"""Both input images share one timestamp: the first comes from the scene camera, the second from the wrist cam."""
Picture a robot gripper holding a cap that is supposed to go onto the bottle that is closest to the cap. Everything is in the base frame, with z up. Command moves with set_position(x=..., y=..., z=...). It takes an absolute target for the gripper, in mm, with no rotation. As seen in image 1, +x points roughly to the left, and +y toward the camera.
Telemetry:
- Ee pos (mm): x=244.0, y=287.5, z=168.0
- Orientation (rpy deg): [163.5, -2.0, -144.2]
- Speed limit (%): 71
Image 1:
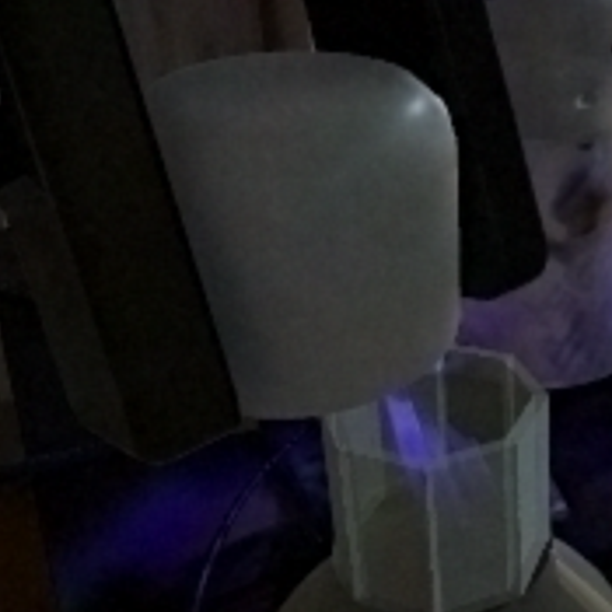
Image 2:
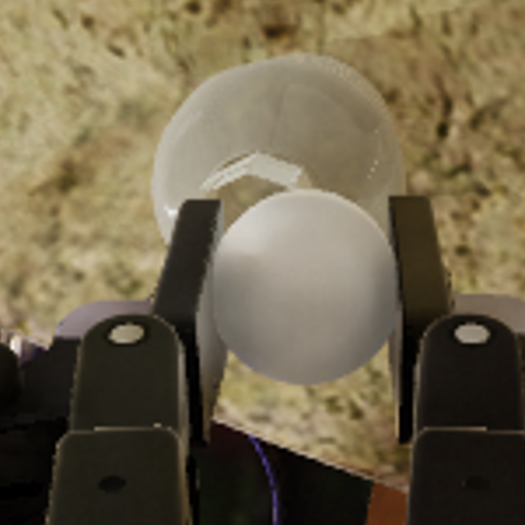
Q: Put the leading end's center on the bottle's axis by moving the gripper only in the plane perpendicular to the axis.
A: set_position(x=232.7, y=286.1, z=168.0)
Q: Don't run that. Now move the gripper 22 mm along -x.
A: set_position(x=222.0, y=287.5, z=168.0)
